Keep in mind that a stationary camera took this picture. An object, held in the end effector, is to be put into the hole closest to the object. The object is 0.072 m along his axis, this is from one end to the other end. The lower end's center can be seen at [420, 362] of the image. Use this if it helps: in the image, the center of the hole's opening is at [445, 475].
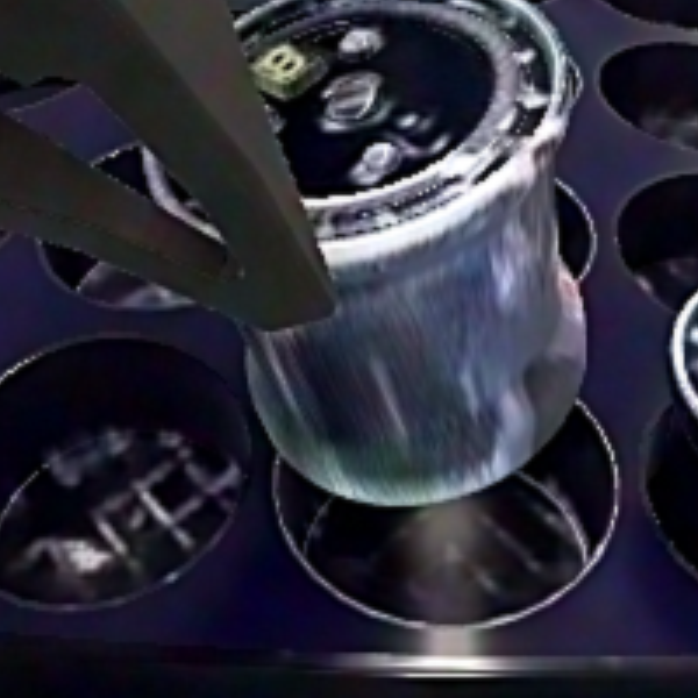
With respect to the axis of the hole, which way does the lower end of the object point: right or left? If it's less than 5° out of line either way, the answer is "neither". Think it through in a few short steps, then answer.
Lower end at [420, 362]
50 mm back along its center line: [373, 187]
If it were straight, that would be at [426, 164]
The difference has a component of 50.7 px left
At about 5.56 px/mm, that's 50.7 / 5.56 = 9.1 mm
Its top leans asin(9.1 / 50) = 10° that way, so its lower end points right
=> Right
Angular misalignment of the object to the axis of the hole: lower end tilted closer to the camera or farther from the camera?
Farther
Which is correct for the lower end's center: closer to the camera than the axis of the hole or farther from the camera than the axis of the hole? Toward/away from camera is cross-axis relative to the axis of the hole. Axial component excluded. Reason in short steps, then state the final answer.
Lower end at [420, 362], hole at [445, 475]
Gap along the axis ≈ 17.8 mm
Pushed straight in, it lands at [419, 419]
Its miss has a component of 55.0 px farther from the camera
Scale that way ≈ 3.52 px/mm
Offset = 55.0 / 3.52 = 15.6 mm
=> Farther
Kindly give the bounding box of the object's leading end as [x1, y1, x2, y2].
[261, 241, 586, 508]
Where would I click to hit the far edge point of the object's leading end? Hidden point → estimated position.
[422, 242]
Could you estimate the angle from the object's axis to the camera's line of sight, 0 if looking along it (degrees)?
40°
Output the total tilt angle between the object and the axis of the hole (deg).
12°
